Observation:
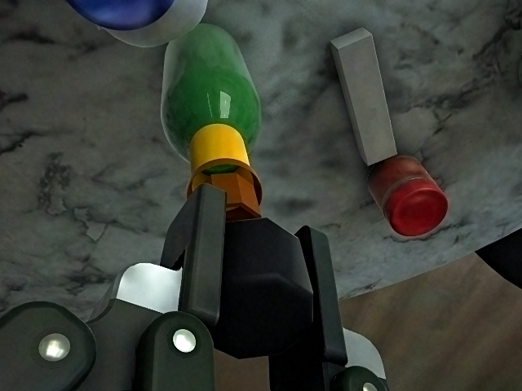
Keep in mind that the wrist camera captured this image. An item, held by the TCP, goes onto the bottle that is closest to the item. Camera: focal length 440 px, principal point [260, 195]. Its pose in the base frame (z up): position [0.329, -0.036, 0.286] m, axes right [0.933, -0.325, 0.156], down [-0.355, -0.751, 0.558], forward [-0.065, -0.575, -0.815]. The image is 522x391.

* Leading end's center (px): [249, 256]
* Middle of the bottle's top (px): [230, 229]
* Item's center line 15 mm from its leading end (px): [253, 300]
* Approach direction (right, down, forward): [-0.16, -0.56, 0.82]
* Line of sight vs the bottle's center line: 39°
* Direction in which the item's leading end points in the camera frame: [-0.09, -0.55, 0.83]
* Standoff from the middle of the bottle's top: 28 mm
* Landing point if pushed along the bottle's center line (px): [236, 194]
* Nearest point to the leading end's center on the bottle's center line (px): [240, 294]

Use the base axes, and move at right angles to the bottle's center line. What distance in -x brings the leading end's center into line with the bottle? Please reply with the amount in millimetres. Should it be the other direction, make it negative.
7

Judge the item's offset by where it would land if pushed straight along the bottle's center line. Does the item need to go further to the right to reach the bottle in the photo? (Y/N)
N

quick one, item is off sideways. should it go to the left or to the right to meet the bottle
to the left

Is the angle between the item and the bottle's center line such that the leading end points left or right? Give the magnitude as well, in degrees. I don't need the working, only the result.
3° right

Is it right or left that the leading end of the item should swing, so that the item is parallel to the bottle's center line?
Left

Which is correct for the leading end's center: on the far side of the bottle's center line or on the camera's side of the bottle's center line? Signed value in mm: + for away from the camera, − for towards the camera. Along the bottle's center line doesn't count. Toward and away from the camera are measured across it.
-13

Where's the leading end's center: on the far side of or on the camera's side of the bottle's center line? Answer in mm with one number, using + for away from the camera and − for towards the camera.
-13

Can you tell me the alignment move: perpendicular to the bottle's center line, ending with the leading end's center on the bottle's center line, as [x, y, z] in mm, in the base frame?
[-6.9, -11.9, 0.0]

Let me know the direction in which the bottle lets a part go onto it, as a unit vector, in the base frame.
[0.00, 0.00, -1.00]
